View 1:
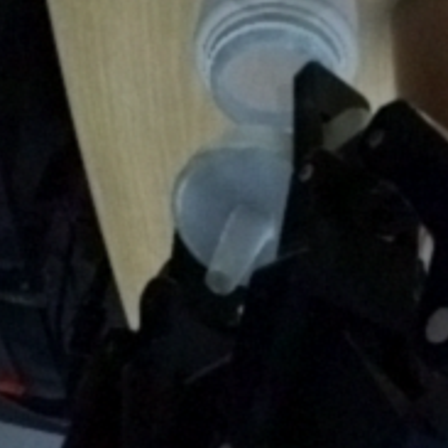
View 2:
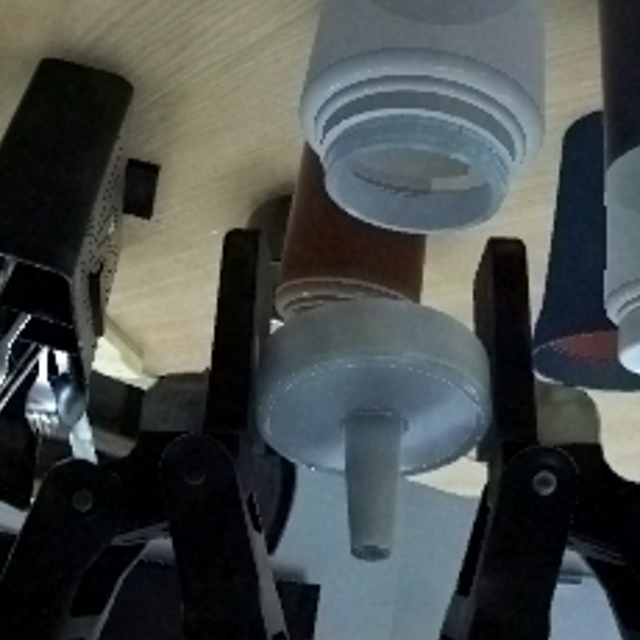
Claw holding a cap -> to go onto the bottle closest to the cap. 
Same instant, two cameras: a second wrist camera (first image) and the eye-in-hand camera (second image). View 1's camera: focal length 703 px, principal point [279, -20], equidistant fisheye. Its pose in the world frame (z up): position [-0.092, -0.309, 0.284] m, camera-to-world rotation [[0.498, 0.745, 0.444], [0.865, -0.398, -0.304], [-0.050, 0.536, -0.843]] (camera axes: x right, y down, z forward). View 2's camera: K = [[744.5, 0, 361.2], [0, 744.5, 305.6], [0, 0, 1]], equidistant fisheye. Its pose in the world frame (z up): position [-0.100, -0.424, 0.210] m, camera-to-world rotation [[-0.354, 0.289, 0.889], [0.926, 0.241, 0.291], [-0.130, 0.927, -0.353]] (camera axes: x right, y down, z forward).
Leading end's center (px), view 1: [263, 199]
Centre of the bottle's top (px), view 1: [272, 90]
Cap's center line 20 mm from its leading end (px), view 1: [238, 245]
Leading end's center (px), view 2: [373, 373]
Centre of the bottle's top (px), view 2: [413, 193]
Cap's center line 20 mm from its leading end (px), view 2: [372, 475]
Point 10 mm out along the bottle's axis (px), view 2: [407, 240]
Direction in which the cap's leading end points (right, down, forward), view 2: [0.01, -0.75, 0.66]
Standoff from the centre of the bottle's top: 35.1 mm
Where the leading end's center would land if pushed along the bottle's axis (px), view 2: [396, 197]
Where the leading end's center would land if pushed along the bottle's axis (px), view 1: [272, 101]

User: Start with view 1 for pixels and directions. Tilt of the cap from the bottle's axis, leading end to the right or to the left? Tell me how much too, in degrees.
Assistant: 13° right

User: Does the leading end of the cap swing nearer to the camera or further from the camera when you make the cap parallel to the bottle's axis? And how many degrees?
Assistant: 17° nearer

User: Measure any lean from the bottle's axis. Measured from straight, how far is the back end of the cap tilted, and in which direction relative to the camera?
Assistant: 17°, toward the camera

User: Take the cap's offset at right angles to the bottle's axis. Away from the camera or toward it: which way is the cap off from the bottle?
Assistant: away

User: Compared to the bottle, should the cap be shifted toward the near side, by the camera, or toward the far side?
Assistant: Toward the near side, 3.9 mm.
